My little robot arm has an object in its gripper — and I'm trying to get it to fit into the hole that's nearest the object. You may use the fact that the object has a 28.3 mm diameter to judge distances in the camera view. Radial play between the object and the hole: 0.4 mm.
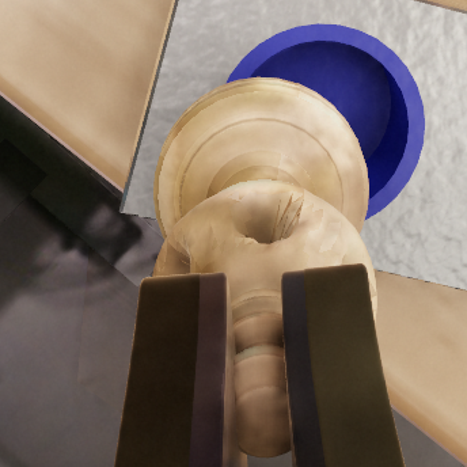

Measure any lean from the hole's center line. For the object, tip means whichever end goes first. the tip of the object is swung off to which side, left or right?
right
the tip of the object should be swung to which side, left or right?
left
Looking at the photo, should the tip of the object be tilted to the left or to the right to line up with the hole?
To the left.
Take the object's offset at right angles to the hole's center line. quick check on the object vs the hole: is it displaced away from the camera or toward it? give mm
toward the camera, 3.9 mm
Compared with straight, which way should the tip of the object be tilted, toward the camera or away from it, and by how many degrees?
Toward the camera, 4.3°
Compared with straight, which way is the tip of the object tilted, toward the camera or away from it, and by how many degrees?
Away from the camera, 4.3°
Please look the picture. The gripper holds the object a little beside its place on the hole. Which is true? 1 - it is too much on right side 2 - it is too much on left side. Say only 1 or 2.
2
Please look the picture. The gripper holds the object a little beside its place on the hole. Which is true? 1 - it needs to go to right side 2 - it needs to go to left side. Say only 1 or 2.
1
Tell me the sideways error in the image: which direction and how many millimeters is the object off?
Left, 10.6 mm
